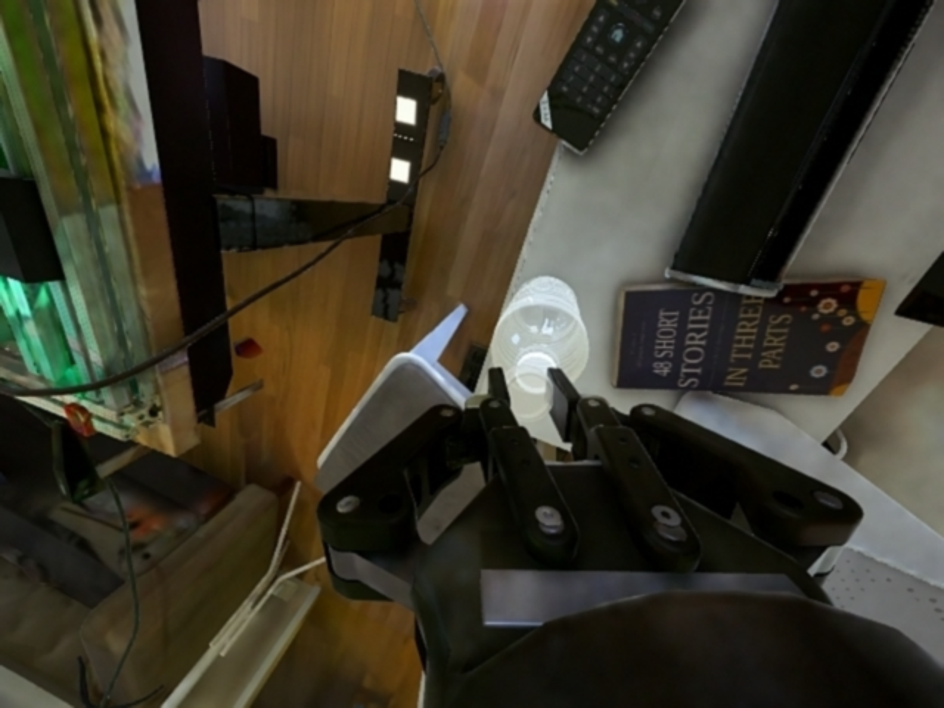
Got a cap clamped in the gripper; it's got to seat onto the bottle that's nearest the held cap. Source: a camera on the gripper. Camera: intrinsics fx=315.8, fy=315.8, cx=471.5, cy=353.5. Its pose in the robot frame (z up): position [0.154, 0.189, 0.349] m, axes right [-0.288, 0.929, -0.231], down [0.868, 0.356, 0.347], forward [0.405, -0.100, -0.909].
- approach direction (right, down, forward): [0.23, -0.35, 0.91]
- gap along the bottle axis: 7.9 mm
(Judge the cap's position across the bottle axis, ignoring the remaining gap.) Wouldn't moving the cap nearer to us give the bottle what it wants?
Yes
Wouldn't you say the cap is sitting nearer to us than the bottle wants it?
No
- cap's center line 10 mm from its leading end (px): (527, 396)
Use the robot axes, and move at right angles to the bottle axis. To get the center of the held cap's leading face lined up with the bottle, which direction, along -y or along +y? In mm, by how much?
3.3 mm +y
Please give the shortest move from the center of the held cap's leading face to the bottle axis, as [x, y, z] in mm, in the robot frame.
[-6.9, 3.3, 0.0]
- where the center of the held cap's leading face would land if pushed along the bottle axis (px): (525, 383)
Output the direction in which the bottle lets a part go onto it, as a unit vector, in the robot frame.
[0.00, 0.00, -1.00]
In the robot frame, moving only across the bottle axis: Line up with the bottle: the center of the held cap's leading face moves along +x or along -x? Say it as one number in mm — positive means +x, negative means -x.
-6.9
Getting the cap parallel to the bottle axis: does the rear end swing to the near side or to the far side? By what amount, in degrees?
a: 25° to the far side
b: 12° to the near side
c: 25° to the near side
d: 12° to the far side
d
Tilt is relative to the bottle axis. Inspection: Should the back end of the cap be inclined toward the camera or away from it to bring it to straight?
The back end should be inclined 12° away from the camera.
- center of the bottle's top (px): (535, 375)
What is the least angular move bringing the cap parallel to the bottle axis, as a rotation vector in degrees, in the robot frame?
[11, 14, 0]
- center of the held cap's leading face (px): (524, 390)
